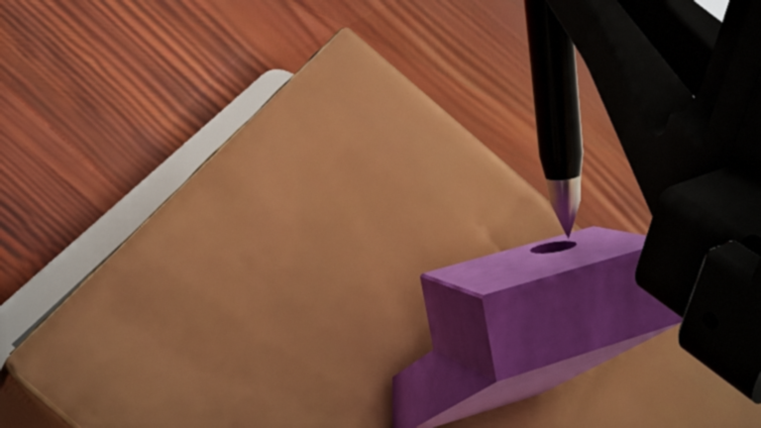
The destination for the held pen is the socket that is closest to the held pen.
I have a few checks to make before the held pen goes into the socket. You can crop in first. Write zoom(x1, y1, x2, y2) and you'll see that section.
zoom(490, 90, 690, 290)
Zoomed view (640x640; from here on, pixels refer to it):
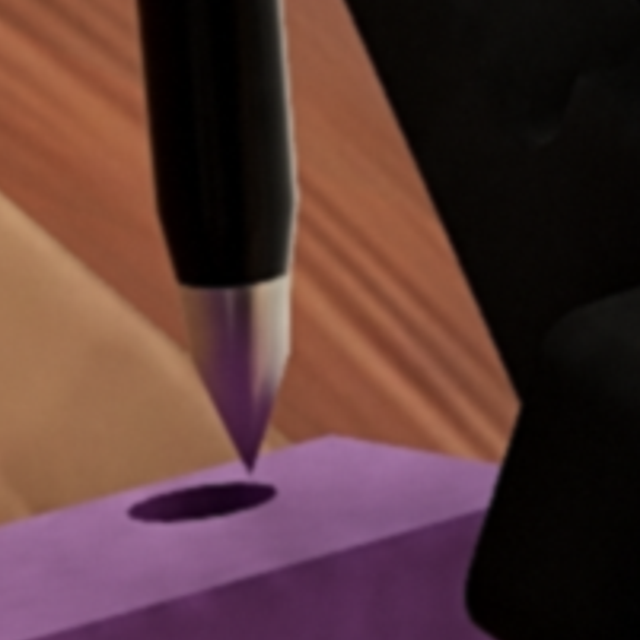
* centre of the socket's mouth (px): [201, 502]
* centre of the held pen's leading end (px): [250, 476]
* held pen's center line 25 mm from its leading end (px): [219, 134]
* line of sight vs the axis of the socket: 77°
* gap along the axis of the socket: 1.6 mm
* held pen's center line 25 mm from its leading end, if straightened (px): [196, 133]
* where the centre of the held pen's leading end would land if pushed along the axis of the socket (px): [254, 497]
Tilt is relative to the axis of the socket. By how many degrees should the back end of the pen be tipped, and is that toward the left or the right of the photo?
4°, toward the left.
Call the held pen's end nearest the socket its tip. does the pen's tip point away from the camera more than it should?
yes
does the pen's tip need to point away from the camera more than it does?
no
